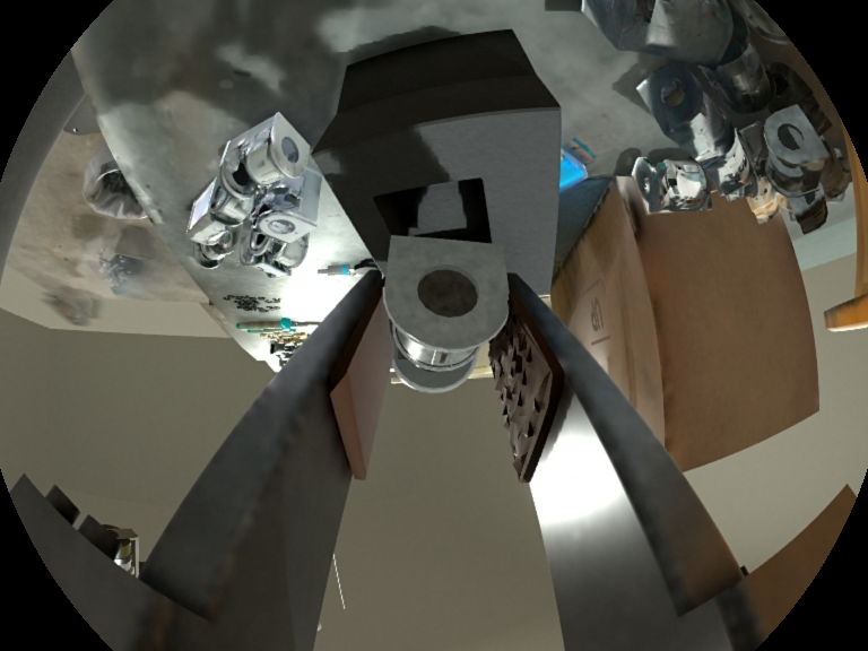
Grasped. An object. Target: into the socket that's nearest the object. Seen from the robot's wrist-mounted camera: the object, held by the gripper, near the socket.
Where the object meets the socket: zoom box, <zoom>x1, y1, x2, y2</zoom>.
<zoom>260, 160, 550, 450</zoom>
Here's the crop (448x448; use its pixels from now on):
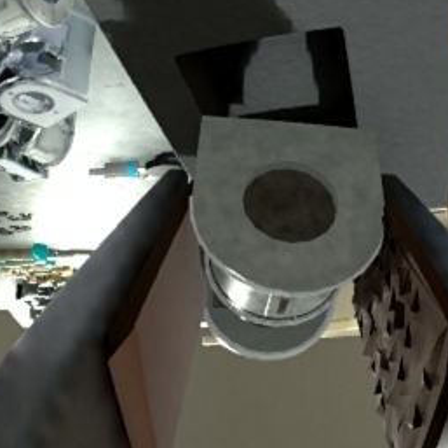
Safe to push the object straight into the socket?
No. Twist the object 19.5 degrees counterclockwise, as seen from its tail end. Then slide it straight in.
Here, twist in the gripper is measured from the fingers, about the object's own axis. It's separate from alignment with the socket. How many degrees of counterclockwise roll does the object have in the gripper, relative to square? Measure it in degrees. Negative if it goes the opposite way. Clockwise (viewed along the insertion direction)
-5.4
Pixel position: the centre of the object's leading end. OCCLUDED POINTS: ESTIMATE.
(277, 186)
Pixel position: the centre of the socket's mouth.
(278, 113)
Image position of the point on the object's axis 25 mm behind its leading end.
(275, 310)
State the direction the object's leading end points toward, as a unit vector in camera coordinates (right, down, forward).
[0.02, -0.89, 0.45]
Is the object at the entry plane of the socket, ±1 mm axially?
No
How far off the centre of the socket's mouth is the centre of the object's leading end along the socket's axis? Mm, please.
19 mm
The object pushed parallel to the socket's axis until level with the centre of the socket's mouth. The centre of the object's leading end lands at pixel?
(279, 113)
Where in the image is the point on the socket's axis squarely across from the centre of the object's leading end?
(276, 185)
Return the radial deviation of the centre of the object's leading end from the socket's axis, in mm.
0 mm
